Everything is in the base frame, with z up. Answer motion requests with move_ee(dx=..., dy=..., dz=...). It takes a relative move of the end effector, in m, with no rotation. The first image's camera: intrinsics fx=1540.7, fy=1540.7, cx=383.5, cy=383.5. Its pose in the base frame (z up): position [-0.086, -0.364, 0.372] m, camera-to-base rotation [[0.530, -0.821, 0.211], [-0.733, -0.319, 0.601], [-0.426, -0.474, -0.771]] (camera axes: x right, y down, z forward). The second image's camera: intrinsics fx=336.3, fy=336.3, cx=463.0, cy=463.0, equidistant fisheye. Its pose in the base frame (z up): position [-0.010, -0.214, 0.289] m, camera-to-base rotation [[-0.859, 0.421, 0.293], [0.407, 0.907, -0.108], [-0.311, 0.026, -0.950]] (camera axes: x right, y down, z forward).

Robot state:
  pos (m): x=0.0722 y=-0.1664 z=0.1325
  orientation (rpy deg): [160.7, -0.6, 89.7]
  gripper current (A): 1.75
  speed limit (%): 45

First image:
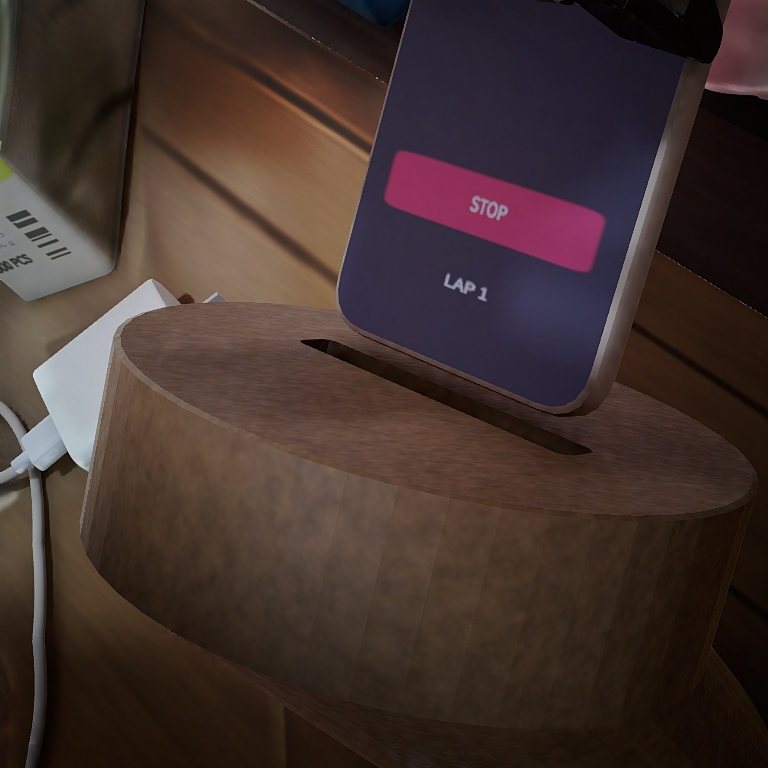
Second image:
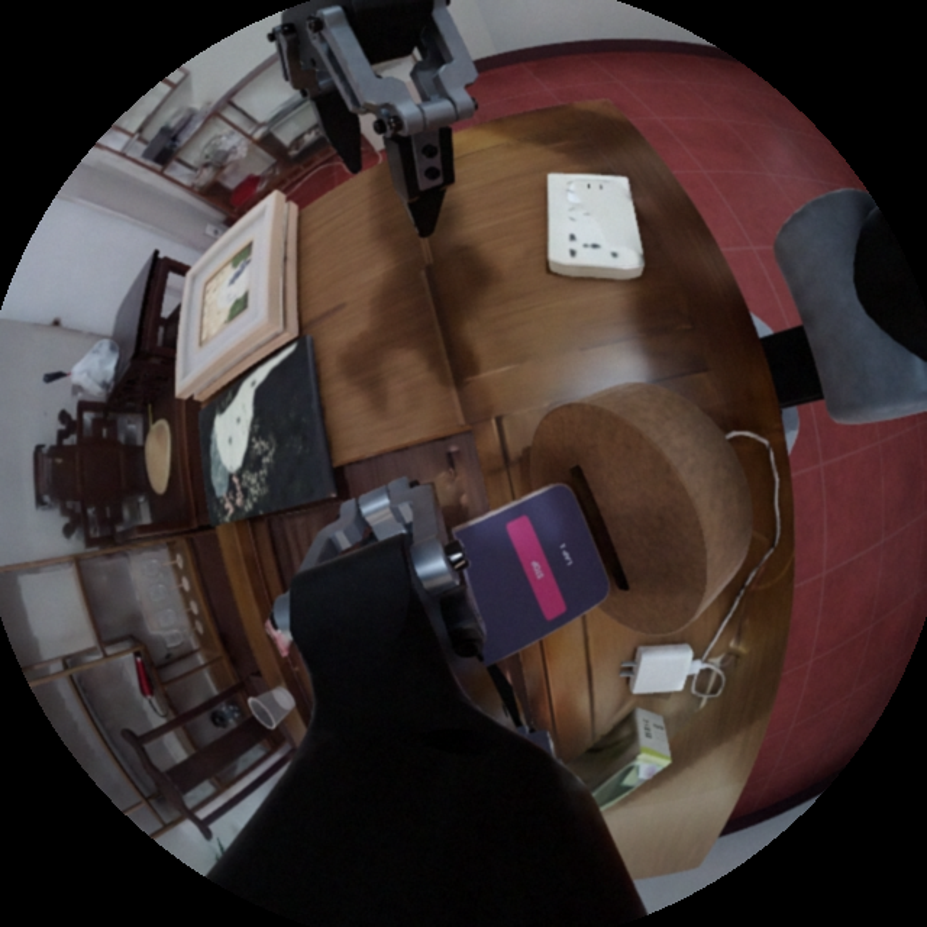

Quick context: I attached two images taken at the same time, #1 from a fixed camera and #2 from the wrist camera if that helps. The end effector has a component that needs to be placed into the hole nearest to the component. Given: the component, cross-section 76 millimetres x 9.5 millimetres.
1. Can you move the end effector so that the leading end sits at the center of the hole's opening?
move_ee(dx=-0.0071, dy=-0.0024, dz=0.0052)
